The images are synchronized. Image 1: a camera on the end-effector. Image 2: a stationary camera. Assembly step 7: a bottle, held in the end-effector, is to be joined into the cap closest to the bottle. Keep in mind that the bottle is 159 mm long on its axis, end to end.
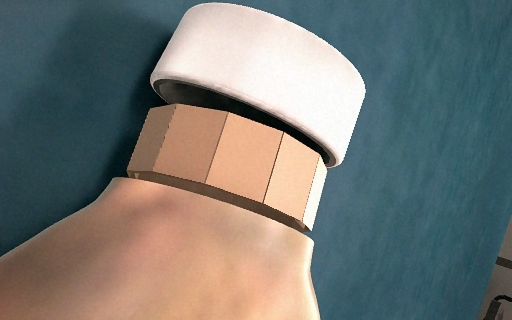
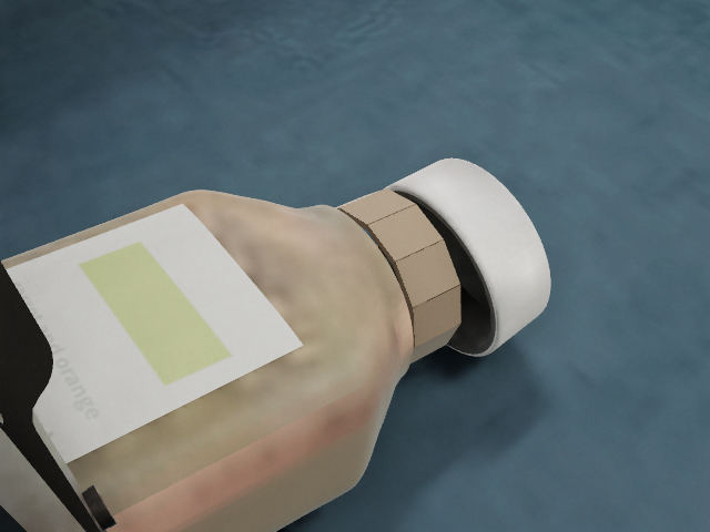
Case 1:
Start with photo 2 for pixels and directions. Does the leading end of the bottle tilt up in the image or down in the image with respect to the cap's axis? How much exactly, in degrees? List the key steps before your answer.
Leading end at [405, 269]
50 mm back along its center line: [191, 369]
If it were straight, that would be at [199, 396]
The difference has a component of 26.8 px up in the image
At about 5.39 px/mm, that's 26.8 / 5.39 = 5.0 mm
Its tail end leans asin(5.0 / 50) = 6° that way, so its leading end points down in the image
Answer: 6 degrees down

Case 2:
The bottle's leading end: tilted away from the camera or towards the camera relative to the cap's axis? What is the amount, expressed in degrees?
7 degrees away
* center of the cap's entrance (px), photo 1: [244, 127]
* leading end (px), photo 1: [236, 146]
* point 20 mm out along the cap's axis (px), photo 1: [204, 218]
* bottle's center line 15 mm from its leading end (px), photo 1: [213, 220]
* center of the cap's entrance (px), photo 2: [430, 274]
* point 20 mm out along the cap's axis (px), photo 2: [356, 321]
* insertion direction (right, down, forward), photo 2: [0.80, -0.48, 0.37]
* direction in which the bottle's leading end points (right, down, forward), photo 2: [0.81, -0.36, 0.46]
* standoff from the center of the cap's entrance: 4.7 mm
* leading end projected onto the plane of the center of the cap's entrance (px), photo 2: [422, 258]
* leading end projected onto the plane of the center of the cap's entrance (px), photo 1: [246, 124]
